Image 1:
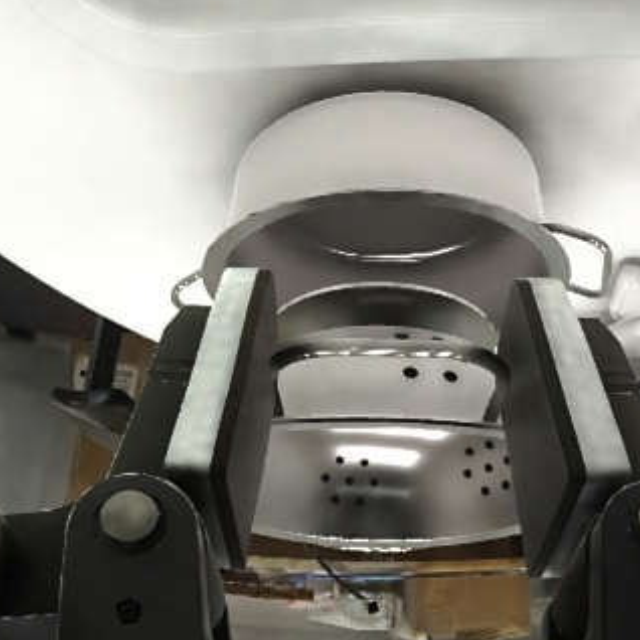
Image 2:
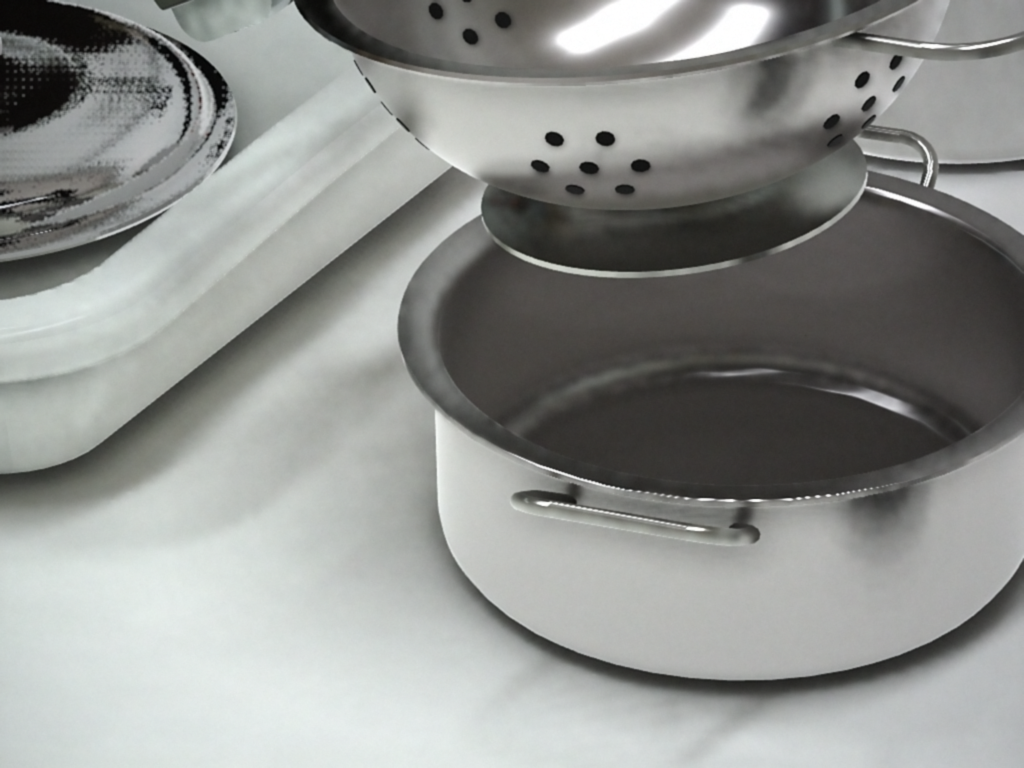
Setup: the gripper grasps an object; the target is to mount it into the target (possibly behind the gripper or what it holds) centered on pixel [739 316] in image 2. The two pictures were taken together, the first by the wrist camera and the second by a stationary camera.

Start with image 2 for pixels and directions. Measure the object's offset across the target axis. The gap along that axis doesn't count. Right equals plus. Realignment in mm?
9.7 mm

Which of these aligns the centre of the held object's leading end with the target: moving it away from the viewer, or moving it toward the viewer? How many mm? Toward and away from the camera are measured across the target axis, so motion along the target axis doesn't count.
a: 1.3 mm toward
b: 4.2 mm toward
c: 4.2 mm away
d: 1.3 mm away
b

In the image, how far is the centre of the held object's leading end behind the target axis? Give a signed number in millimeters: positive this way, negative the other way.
4.2

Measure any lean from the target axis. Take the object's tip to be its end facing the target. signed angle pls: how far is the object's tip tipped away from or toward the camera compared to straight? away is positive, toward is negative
-3.4°

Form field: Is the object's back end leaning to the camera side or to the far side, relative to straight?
The back end leans 3.4° to the far side.
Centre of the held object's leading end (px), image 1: (380, 346)
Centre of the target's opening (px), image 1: (385, 296)
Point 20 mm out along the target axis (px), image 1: (385, 365)
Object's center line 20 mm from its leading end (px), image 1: (379, 421)
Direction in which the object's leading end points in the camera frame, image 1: [0.02, -0.74, 0.67]
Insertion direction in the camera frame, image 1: [0.02, -0.82, 0.57]
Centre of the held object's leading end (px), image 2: (673, 190)
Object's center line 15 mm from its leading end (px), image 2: (662, 96)
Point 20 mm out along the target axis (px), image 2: (740, 197)
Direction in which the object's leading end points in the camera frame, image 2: [0.12, 0.88, 0.46]
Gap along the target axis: 18.7 mm
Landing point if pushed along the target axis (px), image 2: (673, 302)
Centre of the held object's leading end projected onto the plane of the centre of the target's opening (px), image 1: (381, 278)
